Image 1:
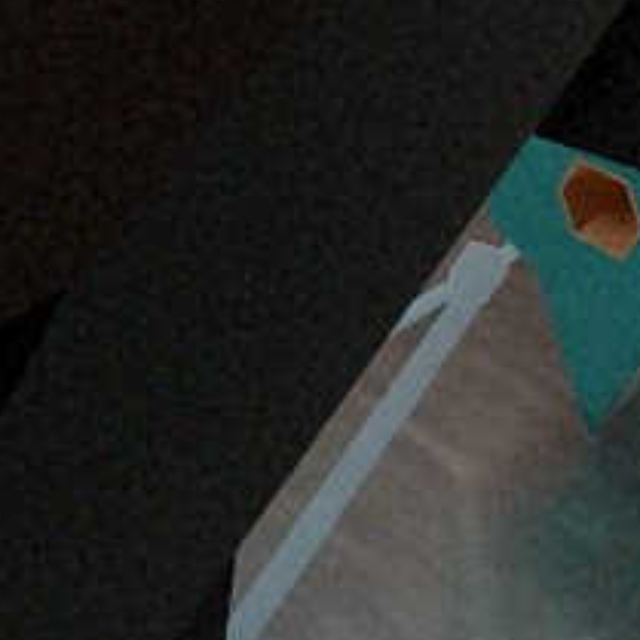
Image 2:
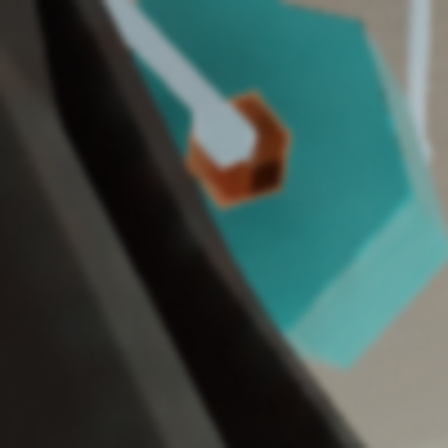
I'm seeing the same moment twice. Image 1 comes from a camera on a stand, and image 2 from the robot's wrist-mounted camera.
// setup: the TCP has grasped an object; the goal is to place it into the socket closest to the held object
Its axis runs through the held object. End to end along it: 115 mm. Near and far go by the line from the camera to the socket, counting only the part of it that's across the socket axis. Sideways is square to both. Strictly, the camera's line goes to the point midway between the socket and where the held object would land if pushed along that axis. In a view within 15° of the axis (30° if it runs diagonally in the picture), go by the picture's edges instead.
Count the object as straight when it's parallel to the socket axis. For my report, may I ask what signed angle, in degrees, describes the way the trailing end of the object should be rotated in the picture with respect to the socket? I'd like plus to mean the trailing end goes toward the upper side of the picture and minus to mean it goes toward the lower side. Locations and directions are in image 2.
-12.9°
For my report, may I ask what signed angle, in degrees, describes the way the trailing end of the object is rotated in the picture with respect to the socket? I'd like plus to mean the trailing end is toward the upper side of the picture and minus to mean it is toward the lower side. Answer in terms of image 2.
+12.9°
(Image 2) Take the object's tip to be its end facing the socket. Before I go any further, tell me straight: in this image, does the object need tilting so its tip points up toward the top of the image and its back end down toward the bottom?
Yes
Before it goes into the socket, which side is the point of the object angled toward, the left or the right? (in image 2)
It's angled toward the right.
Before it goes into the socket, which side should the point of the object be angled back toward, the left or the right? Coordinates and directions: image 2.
It should be angled back toward the left.
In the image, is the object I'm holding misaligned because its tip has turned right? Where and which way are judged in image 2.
Yes
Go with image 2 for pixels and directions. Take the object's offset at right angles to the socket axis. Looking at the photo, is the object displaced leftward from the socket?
No
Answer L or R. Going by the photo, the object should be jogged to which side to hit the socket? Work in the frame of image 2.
L
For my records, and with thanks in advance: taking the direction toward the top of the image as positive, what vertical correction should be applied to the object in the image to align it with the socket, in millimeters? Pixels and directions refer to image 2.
+2 mm
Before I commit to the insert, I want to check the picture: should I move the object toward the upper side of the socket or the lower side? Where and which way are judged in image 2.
Move it toward the upper side in the picture.
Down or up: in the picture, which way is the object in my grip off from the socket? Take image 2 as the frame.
down
